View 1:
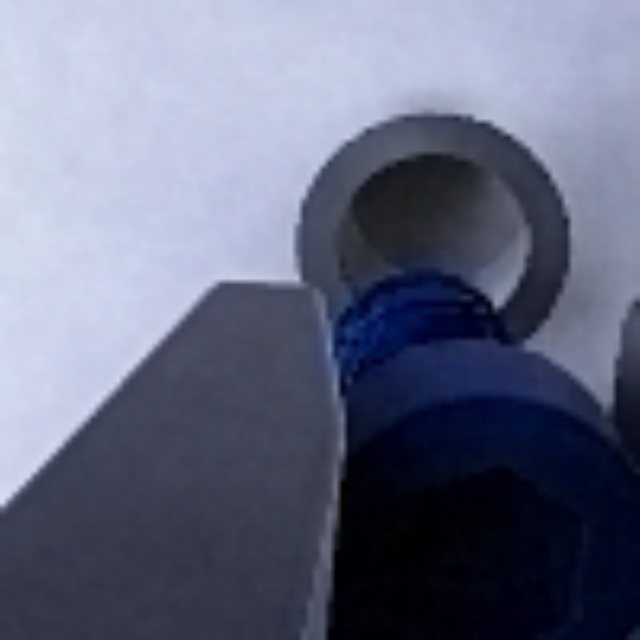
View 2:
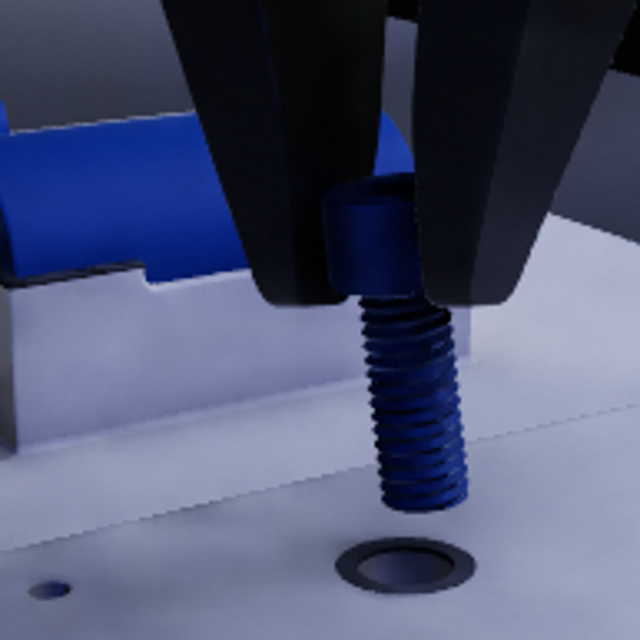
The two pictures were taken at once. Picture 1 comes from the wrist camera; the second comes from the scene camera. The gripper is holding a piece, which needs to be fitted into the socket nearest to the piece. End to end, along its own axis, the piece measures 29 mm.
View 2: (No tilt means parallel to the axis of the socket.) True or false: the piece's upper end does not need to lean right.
false
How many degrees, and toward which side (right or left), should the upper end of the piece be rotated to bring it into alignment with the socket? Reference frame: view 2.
7.0° to the right
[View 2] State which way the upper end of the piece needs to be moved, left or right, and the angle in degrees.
Right, 7.0 degrees
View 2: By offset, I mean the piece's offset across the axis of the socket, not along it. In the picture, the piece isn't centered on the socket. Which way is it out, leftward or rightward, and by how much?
Rightward, 1.8 mm
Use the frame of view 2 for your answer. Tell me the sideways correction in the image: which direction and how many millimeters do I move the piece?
Left, 1.8 mm
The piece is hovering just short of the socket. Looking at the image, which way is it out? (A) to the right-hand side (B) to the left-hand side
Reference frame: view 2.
A
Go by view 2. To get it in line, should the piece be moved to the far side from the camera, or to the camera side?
To the camera side, 3.3 mm.
